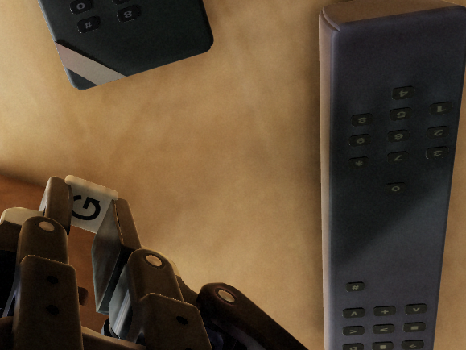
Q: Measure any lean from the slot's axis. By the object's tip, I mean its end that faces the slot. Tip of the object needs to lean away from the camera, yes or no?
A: No
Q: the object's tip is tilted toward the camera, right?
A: no
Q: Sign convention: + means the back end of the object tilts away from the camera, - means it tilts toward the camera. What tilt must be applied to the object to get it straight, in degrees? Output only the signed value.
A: +6
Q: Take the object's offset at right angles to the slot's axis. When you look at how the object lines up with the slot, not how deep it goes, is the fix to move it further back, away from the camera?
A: No
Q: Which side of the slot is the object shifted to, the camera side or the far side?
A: The far side, 6 mm.
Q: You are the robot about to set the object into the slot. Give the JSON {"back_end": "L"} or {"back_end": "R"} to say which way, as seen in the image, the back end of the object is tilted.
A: {"back_end": "R"}
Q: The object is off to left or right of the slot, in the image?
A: Left
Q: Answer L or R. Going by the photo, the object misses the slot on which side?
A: L
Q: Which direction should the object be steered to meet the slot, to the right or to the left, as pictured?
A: It should be steered to the right.
